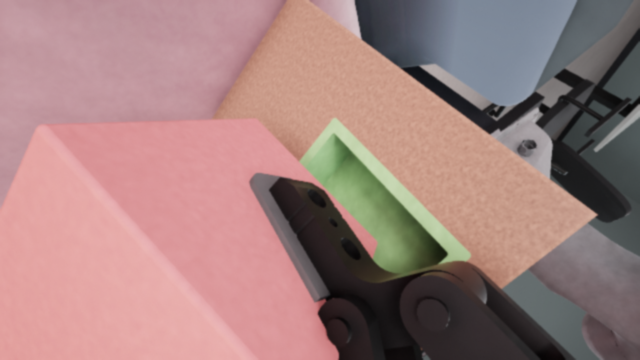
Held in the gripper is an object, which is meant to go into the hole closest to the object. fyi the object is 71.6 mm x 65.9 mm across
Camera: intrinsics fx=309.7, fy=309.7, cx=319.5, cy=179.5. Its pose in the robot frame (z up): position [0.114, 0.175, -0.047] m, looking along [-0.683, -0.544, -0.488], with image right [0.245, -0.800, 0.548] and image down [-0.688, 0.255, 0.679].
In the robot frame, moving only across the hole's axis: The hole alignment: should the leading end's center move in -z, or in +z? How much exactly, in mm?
17.4 mm +z

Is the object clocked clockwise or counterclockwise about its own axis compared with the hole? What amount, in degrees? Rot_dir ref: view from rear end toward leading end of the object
4.1° clockwise

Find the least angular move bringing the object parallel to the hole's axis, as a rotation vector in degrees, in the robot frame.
[-22, 13, -2]

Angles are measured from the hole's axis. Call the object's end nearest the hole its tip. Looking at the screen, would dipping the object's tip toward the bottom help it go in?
Yes

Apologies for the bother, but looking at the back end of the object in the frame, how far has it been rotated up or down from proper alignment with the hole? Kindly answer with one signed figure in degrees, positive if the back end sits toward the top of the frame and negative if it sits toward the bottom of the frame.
-20.8°

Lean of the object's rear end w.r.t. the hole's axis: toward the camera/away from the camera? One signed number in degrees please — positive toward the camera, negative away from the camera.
14.3

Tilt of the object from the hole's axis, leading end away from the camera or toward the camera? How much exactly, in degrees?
14.3° away

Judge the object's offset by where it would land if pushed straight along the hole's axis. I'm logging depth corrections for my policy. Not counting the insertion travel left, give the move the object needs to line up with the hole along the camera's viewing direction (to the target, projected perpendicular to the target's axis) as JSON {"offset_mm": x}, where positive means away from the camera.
{"offset_mm": -20.8}

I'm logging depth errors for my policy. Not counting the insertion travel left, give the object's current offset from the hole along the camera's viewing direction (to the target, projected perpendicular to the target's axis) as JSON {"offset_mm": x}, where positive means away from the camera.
{"offset_mm": 20.8}

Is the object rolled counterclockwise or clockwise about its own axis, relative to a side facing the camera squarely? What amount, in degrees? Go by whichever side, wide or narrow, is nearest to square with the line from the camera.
7.6° counterclockwise

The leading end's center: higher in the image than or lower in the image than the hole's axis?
Higher

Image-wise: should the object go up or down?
Down

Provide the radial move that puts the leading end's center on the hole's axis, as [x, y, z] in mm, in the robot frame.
[11.0, -6.4, 17.4]

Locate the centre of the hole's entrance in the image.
(325, 247)

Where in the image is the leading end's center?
(261, 236)

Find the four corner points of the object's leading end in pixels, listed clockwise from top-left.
(256, 117), (379, 241), (265, 337), (168, 231)

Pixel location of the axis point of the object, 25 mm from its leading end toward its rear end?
(226, 263)

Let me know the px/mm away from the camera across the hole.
2.0

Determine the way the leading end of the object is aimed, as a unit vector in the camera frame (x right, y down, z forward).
[0.31, -0.20, 0.93]

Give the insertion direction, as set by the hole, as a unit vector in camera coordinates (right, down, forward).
[0.57, 0.12, 0.81]

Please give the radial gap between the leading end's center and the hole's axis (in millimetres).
21.6
